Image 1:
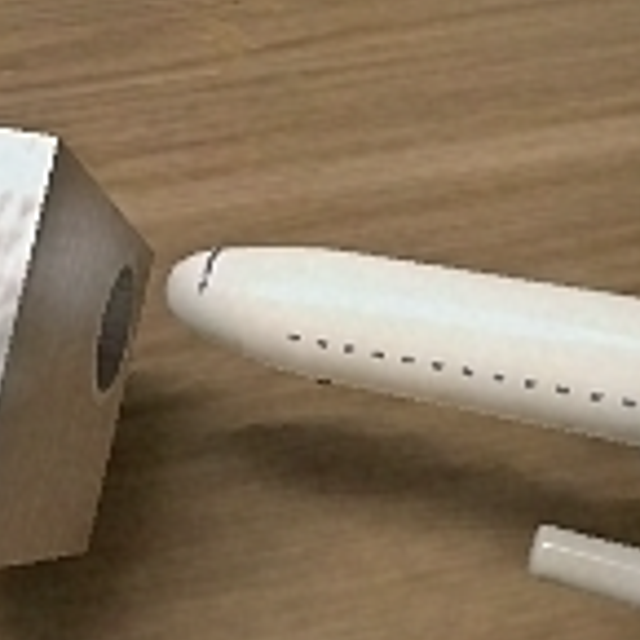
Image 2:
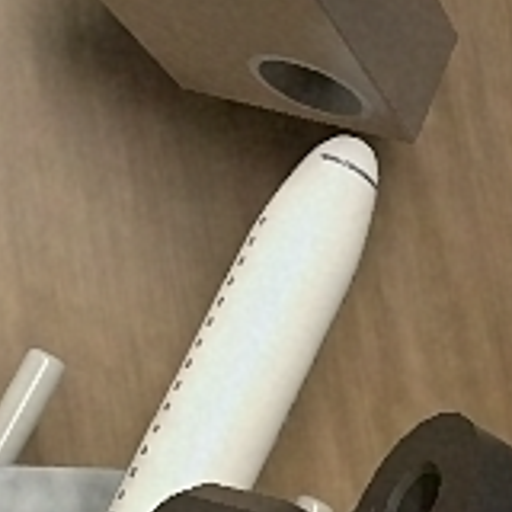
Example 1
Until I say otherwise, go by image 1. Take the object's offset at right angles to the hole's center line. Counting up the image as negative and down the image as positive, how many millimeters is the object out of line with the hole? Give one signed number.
-7 mm
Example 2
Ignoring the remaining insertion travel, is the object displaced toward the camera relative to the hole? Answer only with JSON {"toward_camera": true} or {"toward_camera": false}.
{"toward_camera": false}
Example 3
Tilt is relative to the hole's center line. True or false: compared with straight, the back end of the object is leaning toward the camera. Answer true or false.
true
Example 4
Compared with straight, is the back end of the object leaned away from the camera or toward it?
Toward the camera
